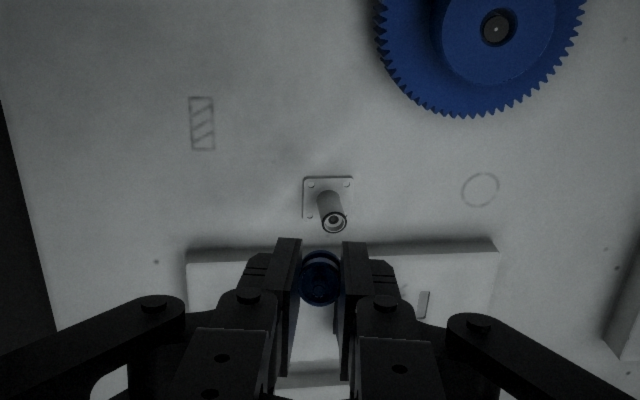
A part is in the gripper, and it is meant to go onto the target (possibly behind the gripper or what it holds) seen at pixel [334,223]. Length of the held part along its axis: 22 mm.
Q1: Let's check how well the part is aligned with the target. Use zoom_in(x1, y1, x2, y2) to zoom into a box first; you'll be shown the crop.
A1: zoom_in(230, 170, 460, 400)
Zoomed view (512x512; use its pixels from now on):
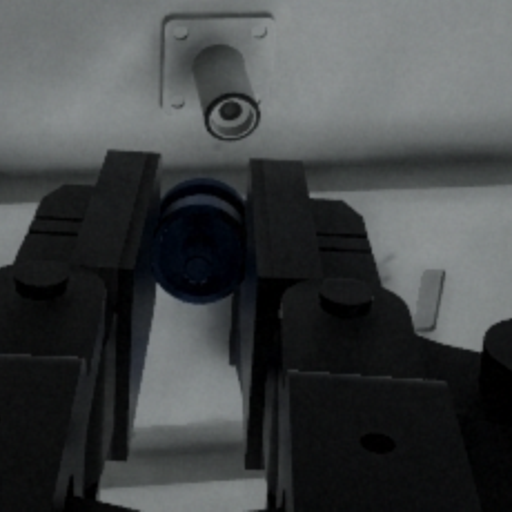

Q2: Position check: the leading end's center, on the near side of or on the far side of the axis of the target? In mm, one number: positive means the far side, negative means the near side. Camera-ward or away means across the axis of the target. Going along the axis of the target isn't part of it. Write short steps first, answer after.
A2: Leading end at [202, 227], target at [232, 118]
Gap along the axis ≈ 21.1 mm
Pushed straight on, it lands at [184, 142]
Its miss has a component of 10.8 px to the far side
Scale that way ≈ 5.64 px/mm
Offset = 10.8 / 5.64 = 1.9 mm
So: 1.9

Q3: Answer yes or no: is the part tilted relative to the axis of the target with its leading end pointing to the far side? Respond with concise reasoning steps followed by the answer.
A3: If it were straight, the part would be seen about 38° from end-on
It's seen about 13° from end-on
Its tail end leans 38 - 13 = 25° to the near side, so its leading end points to the far side
So: yes

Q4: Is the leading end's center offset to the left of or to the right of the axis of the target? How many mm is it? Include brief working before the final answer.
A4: Leading end at [202, 227], target at [232, 118]
Gap along the axis ≈ 21.1 mm
Pushed straight on, it lands at [184, 142]
Its miss has a component of 52.6 px left
Scale that way ≈ 6.75 px/mm
Offset = 52.6 / 6.75 = 7.8 mm
So: left, 7.8 mm

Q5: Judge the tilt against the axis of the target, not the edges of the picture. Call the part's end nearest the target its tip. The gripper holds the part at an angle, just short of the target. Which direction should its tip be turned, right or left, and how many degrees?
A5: Left, 3 degrees

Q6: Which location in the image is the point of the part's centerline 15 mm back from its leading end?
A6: [199, 255]

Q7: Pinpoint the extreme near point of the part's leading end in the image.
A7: [191, 178]

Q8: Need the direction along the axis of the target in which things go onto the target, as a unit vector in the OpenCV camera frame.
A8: [-0.13, -0.49, 0.86]

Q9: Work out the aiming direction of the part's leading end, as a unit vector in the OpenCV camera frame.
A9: [0.03, -0.10, 0.99]

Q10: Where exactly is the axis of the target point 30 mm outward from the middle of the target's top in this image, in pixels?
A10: [268, 243]

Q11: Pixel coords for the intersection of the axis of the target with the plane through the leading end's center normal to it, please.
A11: [256, 202]

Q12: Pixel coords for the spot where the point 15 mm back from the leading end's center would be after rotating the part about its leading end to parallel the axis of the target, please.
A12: [218, 300]
